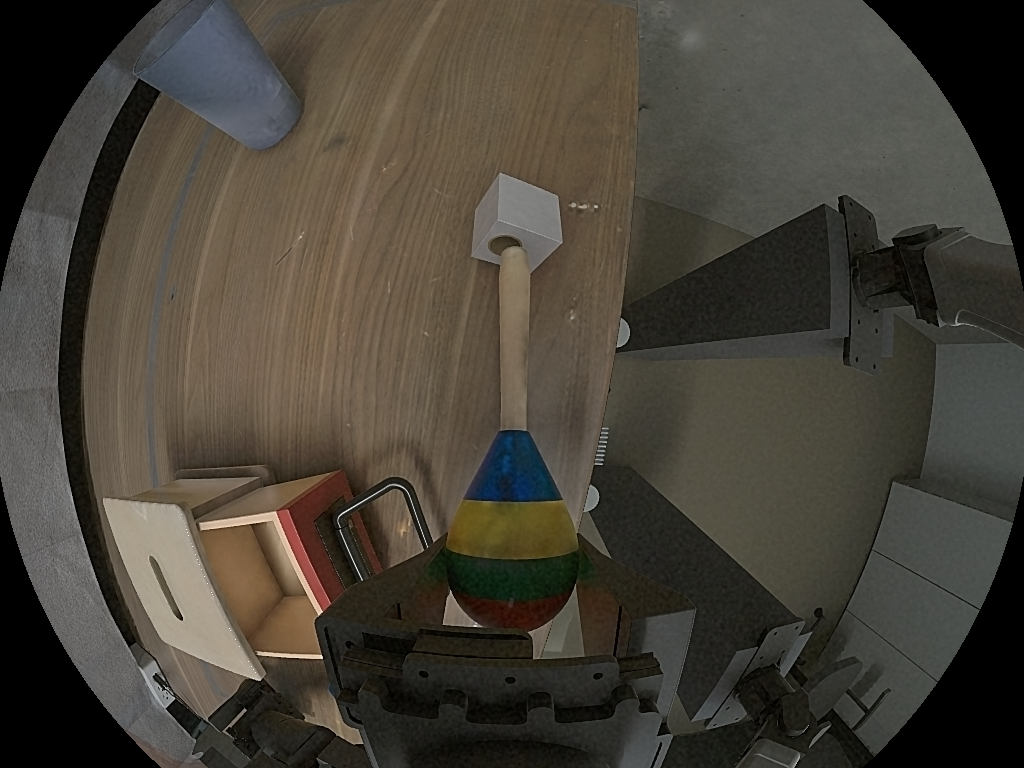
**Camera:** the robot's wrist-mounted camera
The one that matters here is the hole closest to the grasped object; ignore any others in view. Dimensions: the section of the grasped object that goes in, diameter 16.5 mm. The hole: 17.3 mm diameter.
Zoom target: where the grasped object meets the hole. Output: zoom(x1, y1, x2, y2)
zoom(440, 210, 580, 350)
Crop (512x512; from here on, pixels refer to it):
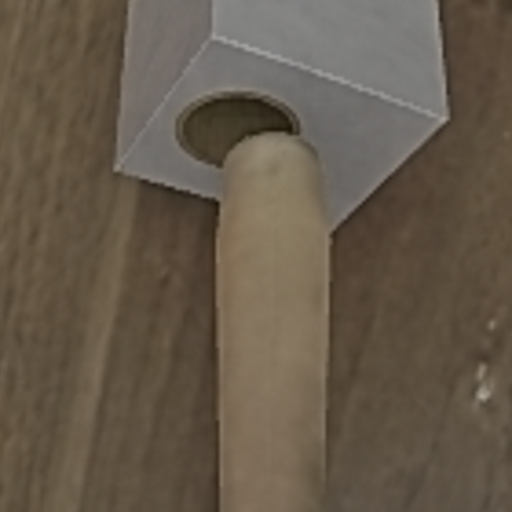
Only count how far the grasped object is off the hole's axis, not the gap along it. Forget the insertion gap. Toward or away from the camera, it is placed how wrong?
Too much toward the camera
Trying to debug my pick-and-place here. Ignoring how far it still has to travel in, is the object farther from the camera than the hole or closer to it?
Closer
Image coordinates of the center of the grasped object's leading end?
(274,153)
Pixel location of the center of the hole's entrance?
(237,131)
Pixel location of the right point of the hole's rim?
(293,132)
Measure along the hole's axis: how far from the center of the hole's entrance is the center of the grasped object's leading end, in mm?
7.2 mm
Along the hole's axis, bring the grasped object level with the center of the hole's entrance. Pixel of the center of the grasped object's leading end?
(274,117)
